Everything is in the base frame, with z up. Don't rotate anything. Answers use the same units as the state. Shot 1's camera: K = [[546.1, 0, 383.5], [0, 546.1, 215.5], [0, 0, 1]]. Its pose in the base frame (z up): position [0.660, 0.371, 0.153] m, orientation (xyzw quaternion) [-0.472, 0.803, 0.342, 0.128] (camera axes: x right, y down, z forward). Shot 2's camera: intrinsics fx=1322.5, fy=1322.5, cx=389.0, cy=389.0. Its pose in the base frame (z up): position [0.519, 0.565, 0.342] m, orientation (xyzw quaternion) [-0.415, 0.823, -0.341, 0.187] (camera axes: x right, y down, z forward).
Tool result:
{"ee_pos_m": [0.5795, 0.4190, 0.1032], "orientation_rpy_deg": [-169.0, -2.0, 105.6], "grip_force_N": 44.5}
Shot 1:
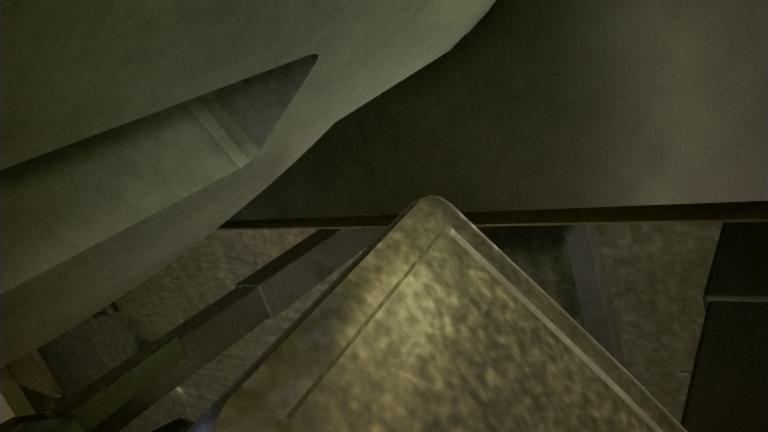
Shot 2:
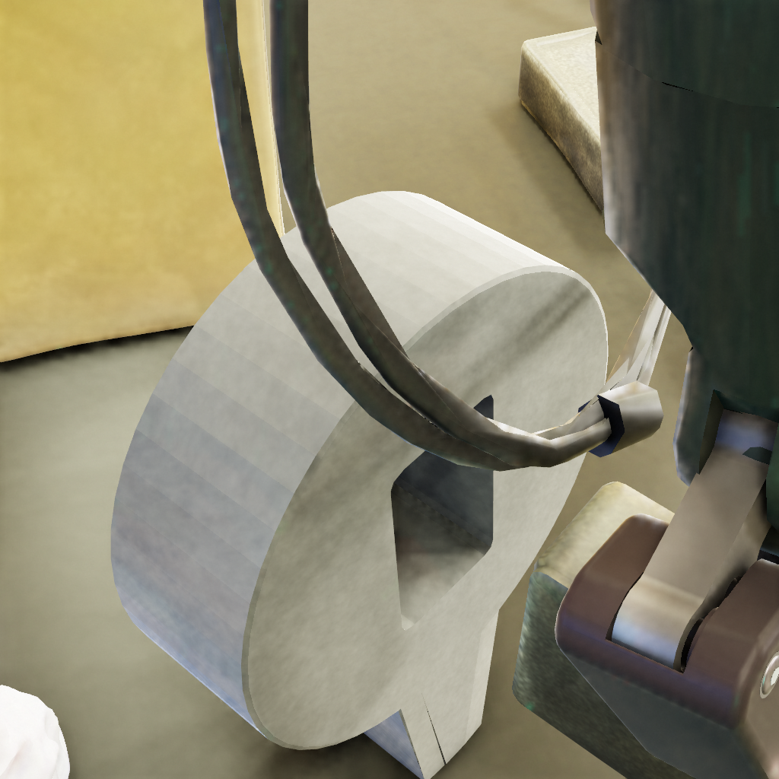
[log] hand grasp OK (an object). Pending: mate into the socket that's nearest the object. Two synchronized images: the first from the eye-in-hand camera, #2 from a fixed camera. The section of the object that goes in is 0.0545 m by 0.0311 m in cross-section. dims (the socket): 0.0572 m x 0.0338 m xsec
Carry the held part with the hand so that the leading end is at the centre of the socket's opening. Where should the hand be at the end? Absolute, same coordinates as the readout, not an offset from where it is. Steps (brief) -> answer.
Now at [0.5795, 0.4190, 0.1032]
Move by [0.0281, 0.0077, 0.0029]
x: 0.5795 + 0.0281 = 0.6076
y: 0.4190 + 0.0077 = 0.4267
z: 0.1032 + 0.0029 = 0.1061
Final answer: [0.6076, 0.4267, 0.1061]
